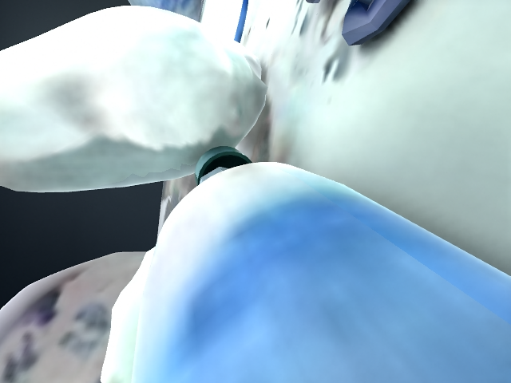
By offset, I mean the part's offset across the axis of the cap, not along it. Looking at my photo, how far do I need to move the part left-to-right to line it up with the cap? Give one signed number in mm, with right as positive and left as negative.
+4.4 mm

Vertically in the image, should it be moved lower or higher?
Higher
